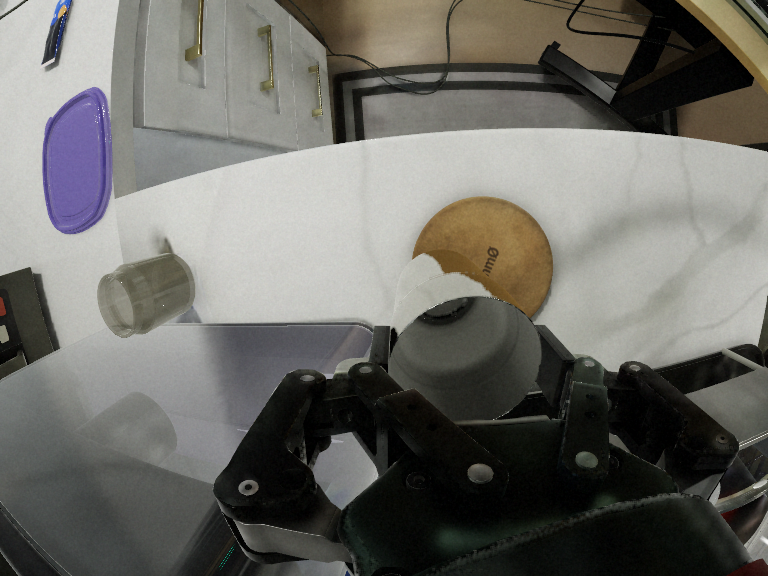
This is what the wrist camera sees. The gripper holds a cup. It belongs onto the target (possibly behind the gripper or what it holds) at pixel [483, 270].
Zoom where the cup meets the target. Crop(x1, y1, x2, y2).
crop(240, 120, 650, 530)
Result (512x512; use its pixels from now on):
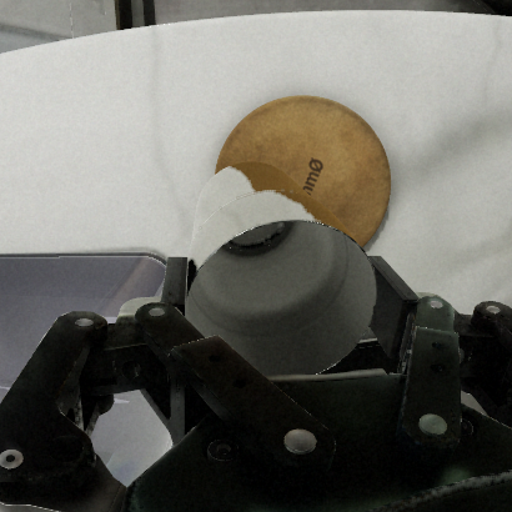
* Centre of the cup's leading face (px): (247, 208)
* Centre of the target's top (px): (304, 187)
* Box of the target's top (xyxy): [214, 96, 391, 271]
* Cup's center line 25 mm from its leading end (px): (254, 227)
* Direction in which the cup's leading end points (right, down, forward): [0.01, -0.36, 0.93]
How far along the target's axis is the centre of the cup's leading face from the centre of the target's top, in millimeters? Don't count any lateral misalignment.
Unclear when looking along the axis: about 0 to 21 mm. A look from the side would settle it.
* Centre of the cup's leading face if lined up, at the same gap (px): (305, 191)
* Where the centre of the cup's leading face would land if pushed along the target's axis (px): (248, 203)
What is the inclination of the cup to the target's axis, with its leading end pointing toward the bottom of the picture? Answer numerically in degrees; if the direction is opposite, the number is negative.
-6
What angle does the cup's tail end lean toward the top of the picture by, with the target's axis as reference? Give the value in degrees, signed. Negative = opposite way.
-6
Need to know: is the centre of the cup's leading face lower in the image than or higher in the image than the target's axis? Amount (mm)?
10.8 mm lower
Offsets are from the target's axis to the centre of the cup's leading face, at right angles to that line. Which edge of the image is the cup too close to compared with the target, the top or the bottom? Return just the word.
bottom
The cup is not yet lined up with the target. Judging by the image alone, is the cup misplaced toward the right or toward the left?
Toward the left
